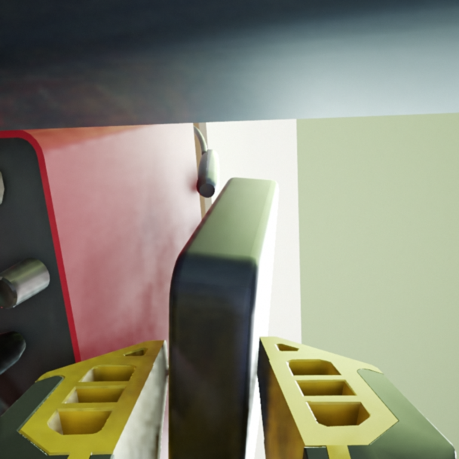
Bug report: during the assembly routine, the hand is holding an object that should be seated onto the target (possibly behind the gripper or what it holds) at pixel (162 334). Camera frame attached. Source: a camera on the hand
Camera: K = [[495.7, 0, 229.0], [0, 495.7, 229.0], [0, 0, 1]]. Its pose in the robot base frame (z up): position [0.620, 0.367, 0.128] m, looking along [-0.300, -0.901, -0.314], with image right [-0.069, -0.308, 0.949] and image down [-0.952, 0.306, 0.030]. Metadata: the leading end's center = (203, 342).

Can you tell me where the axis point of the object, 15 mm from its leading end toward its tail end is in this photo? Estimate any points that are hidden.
(245, 347)

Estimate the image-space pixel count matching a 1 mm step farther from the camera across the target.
1.1

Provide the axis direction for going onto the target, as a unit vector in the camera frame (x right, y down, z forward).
[-0.95, -0.03, 0.31]

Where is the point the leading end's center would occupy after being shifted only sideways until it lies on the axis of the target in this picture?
(209, 339)

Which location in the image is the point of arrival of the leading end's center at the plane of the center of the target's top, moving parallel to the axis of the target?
(155, 337)

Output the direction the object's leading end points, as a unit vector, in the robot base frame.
[0.11, 0.17, -0.98]

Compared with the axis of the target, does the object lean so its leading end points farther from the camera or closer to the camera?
Closer

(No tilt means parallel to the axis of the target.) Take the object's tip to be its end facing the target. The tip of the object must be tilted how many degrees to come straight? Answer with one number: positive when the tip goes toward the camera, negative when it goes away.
-12°

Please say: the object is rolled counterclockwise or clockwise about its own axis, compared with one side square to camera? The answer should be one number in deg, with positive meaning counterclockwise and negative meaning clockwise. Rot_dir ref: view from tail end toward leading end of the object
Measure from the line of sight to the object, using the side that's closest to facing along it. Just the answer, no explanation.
+32

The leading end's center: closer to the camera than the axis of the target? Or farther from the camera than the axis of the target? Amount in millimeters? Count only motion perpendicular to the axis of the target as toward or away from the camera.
Closer, 5.7 mm

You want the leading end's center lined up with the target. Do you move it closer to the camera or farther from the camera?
Farther

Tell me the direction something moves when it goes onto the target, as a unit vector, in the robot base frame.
[0.00, 0.00, -1.00]

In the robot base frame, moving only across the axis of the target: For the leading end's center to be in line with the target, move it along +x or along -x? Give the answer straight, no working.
-x
